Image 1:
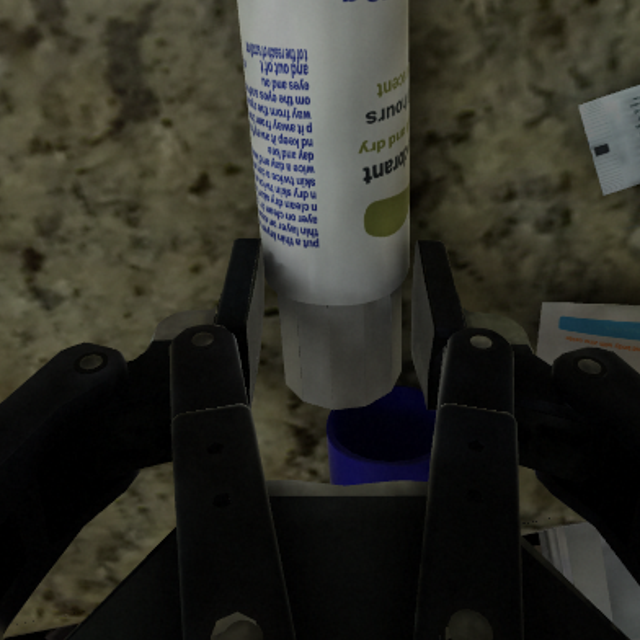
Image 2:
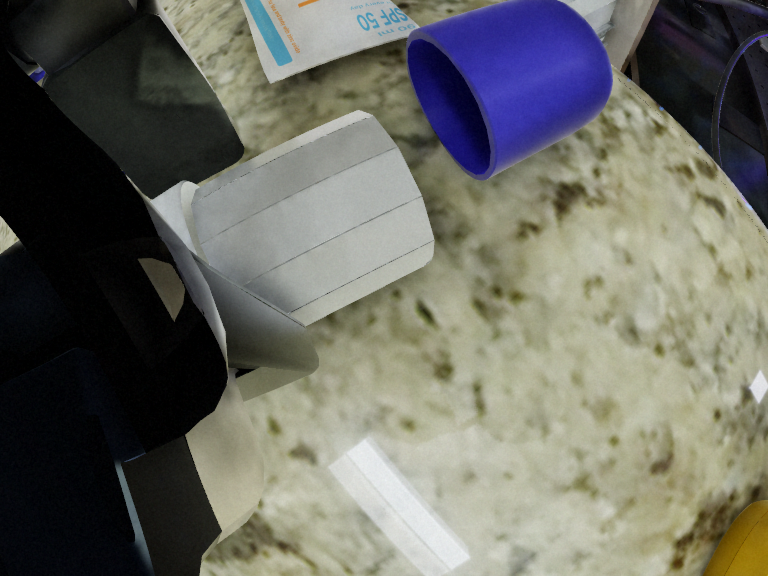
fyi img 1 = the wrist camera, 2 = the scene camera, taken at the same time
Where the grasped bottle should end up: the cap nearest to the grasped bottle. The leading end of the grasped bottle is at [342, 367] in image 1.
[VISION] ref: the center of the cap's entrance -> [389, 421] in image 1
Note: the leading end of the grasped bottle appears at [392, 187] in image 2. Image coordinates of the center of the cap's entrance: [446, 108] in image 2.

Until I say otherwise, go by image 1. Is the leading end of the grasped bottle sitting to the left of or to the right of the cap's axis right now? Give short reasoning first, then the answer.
Leading end at [342, 367], cap at [389, 421]
Gap along the axis ≈ 20.4 mm
Pushed straight in, it lands at [344, 428]
Its miss has a component of 45.6 px to the left
Scale that way ≈ 3.48 px/mm
Offset = 45.6 / 3.48 = 13.1 mm
=> left
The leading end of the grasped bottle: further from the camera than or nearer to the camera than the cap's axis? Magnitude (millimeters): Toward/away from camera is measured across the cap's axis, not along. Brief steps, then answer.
Image 1: leading end at [342, 367], cap at [389, 421]
Image 2: leading end at [392, 187], cap at [446, 108]
Let g be the gap along the axis, d the offset away from image 1's camera, and s the offset to the right in image 1
s ≈ -13.1 mm
In image 1 it looks 14.1 mm out along the axis: 0.79 g + 0.61 d + 0.02 s = 14.1
In image 2 it looks 9.3 mm across the axis (down is positive): 0.55 d - 0.84 s = 9.3
Solving: g = 20.6 mm, d = -3.1 mm
=> 3.1 mm nearer
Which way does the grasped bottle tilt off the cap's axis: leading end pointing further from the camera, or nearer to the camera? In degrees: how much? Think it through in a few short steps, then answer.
Leading end at [342, 367]
50 mm back along its center line: [334, 207]
If it were straight, that would be at [335, 196]
The difference has a component of 8.9 px nearer to the camera
At about 1.39 px/mm, that's 8.9 / 1.39 = 6.4 mm
Its tail end leans asin(6.4 / 50) = 7° that way, so its leading end points further from the camera
=> 7° further
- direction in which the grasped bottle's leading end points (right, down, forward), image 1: [0.04, 0.90, 0.44]
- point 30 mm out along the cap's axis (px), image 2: [325, 168]
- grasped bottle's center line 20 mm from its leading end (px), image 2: [297, 233]
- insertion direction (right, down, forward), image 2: [0.88, -0.48, -0.04]
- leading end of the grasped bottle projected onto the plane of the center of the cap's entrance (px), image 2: [480, 142]
